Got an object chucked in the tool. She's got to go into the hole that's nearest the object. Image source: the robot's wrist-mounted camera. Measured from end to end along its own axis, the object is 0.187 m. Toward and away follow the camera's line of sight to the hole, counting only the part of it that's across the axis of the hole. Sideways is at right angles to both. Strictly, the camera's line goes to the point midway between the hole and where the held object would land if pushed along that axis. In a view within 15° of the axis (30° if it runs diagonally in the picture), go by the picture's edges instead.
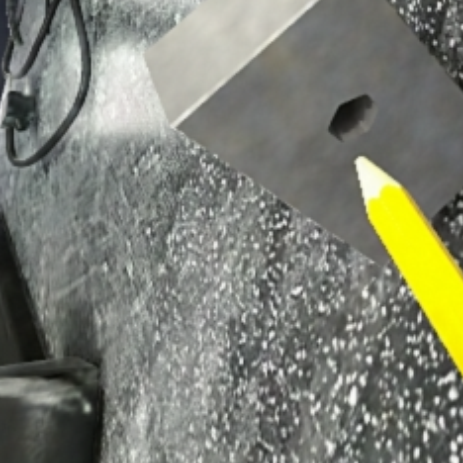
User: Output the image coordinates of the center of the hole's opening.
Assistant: (354, 118)

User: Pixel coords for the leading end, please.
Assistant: (359, 159)

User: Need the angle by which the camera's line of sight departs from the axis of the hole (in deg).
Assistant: 48

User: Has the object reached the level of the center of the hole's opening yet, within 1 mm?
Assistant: no

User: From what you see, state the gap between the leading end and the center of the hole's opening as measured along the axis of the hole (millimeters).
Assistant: 10.7

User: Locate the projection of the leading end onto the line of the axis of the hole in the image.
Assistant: (380, 154)

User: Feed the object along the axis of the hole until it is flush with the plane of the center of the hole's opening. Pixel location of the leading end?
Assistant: (333, 121)

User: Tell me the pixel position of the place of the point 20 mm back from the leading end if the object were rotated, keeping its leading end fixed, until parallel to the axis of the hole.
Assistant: (419, 245)

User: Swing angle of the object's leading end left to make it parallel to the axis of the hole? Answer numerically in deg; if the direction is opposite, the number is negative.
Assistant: 1

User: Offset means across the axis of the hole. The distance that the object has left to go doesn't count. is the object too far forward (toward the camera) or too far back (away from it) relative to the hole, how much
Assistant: too far forward, 2.7 mm

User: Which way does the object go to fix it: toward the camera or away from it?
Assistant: Away from the camera, 2.7 mm.
